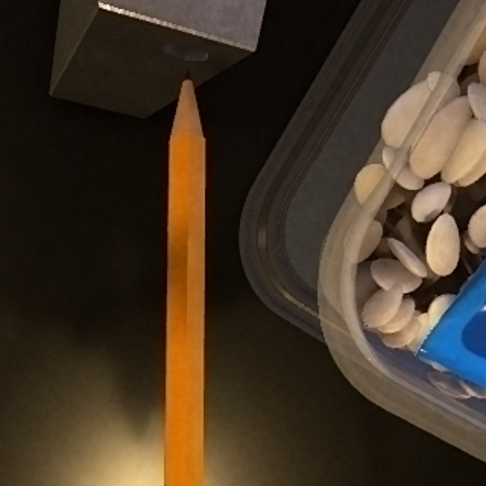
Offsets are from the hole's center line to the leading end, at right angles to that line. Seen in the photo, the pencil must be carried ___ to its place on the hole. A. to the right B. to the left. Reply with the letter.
B
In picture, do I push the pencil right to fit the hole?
No
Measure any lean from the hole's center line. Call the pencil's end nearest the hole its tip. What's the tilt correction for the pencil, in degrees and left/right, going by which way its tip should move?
9° right
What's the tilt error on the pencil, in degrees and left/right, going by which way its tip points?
9° left
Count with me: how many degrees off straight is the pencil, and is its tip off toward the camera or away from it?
24 degrees, away from the camera.
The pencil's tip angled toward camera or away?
away
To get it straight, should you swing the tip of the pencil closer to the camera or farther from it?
closer
